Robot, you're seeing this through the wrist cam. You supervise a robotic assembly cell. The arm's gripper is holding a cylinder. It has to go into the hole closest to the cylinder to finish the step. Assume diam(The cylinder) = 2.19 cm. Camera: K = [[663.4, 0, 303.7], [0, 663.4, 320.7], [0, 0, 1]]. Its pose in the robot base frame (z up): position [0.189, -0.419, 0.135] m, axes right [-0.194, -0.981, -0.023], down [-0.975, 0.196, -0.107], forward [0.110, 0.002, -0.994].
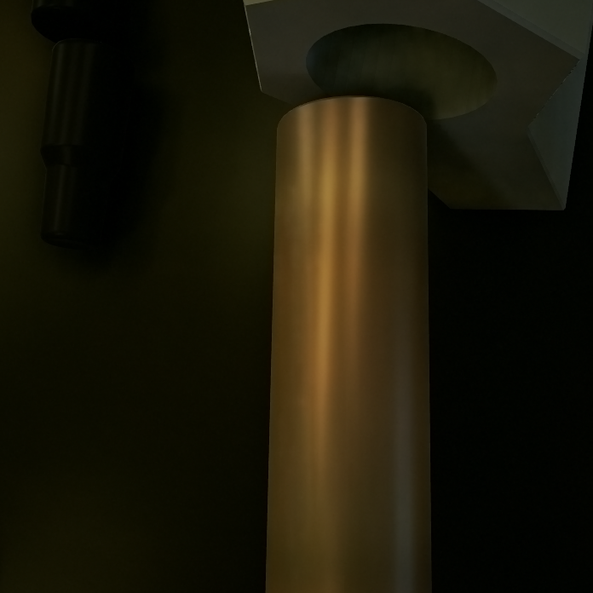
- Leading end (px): (351, 130)
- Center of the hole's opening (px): (399, 78)
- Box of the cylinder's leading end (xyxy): [277, 94, 426, 159]
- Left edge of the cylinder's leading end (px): (277, 130)
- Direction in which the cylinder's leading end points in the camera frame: [0.02, -0.99, 0.15]
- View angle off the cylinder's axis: 65°
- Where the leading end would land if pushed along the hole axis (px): (355, 109)
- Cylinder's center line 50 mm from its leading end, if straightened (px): (288, 469)
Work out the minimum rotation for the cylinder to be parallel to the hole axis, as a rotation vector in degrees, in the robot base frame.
[-1, -2, -10]
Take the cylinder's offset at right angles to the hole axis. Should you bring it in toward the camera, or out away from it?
In toward the camera
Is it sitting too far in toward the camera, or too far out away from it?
Too far out away from it
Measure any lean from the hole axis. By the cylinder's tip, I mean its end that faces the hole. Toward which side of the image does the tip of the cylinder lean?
Left
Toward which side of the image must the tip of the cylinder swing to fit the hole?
Right
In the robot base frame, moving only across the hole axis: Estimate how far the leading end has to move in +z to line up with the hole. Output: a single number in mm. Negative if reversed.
+12
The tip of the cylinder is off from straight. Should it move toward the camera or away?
toward
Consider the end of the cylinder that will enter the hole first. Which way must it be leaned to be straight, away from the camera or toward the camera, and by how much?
Toward the camera, 2°
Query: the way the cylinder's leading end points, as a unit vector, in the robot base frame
[0.98, -0.21, -0.04]
